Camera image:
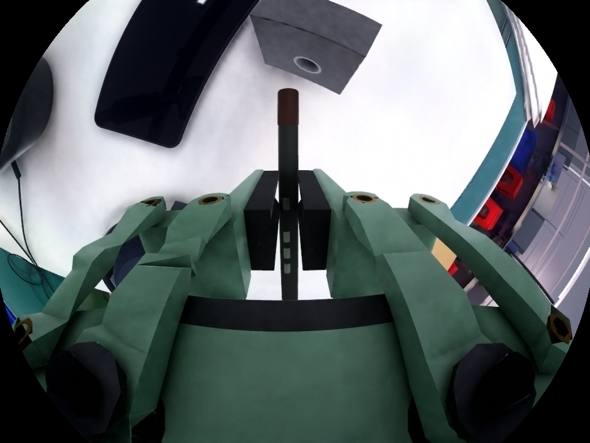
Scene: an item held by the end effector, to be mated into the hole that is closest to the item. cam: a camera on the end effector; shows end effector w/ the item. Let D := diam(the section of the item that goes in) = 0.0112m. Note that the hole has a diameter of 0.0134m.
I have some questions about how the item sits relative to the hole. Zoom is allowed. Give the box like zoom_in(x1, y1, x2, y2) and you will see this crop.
zoom_in(210, 0, 370, 160)
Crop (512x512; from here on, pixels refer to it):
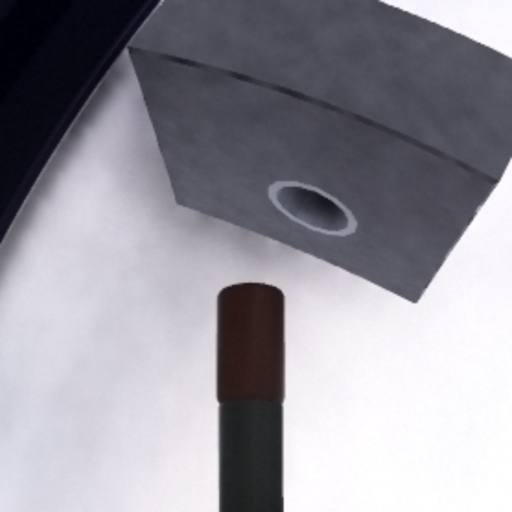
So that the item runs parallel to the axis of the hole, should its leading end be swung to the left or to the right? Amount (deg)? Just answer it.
right, 25°
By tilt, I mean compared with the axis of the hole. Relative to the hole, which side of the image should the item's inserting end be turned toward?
Right
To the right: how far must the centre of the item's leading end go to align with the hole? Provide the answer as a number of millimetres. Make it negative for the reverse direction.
2.2
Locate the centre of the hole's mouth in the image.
(312, 209)
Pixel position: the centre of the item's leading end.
(250, 290)
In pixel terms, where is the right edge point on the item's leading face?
(284, 292)
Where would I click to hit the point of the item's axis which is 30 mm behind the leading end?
(251, 465)
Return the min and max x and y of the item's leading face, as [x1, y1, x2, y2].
[216, 279, 284, 301]
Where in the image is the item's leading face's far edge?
(246, 301)
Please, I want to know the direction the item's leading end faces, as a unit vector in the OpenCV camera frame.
[0.00, -0.96, -0.28]
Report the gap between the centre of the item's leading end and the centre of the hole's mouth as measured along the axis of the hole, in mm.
19.0 mm
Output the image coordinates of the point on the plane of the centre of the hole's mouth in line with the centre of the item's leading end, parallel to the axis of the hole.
(300, 203)
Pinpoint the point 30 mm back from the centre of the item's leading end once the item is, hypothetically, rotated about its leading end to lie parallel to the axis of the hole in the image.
(170, 449)
